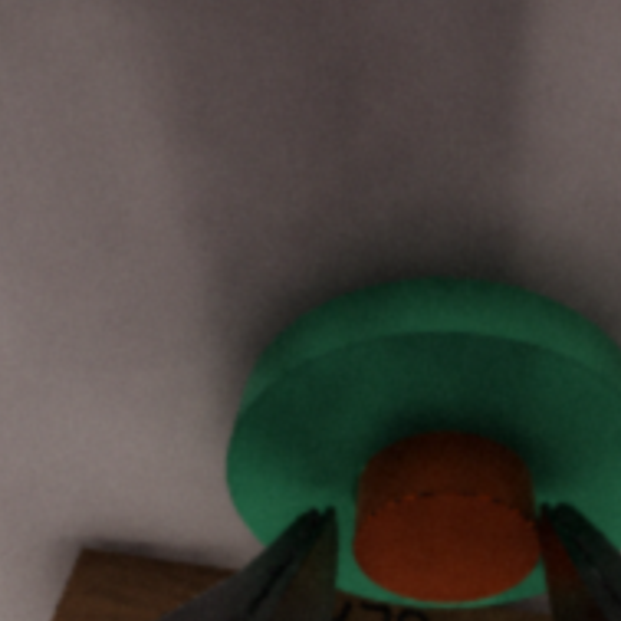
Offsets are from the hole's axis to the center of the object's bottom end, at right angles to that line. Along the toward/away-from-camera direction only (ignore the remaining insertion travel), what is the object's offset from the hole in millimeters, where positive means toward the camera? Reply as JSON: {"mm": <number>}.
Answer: {"mm": 3.2}
